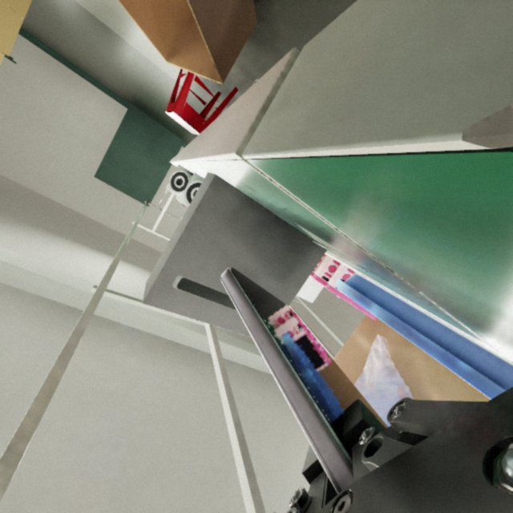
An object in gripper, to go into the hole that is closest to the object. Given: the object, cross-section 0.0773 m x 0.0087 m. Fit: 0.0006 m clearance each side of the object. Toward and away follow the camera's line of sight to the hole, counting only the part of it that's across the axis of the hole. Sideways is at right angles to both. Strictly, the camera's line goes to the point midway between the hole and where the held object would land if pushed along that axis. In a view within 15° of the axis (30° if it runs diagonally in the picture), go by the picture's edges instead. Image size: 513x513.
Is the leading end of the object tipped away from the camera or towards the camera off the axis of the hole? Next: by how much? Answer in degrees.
towards, 12°
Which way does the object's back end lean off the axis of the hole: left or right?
right
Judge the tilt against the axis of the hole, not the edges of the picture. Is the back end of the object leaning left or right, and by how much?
Right, 2°
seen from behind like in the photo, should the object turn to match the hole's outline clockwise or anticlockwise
anticlockwise
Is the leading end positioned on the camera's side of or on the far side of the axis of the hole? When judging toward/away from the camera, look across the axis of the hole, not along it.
camera's side
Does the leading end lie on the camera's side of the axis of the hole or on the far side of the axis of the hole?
camera's side
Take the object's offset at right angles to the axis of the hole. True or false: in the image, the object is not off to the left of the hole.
True
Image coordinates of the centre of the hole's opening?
(224, 299)
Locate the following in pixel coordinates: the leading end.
(258, 292)
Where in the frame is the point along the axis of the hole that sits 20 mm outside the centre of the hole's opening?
(230, 313)
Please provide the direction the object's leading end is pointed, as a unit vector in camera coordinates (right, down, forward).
[-0.43, -0.50, 0.75]
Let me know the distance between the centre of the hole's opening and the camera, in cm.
19.0 cm
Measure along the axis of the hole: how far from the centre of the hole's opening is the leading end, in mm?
30.8 mm
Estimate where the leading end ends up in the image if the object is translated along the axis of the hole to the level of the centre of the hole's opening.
(245, 273)
